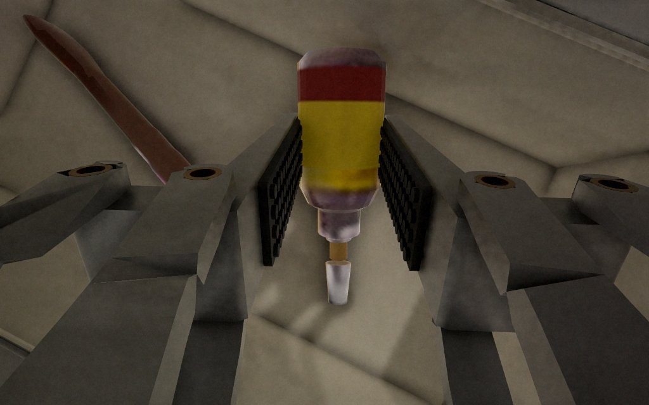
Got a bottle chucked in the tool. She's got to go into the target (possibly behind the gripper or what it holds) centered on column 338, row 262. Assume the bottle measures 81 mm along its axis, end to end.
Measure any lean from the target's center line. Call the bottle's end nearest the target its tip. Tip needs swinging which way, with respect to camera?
Toward the camera.
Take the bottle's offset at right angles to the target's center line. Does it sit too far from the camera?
Yes.
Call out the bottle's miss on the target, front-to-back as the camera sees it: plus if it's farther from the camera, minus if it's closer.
+4 mm
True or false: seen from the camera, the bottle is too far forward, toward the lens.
False
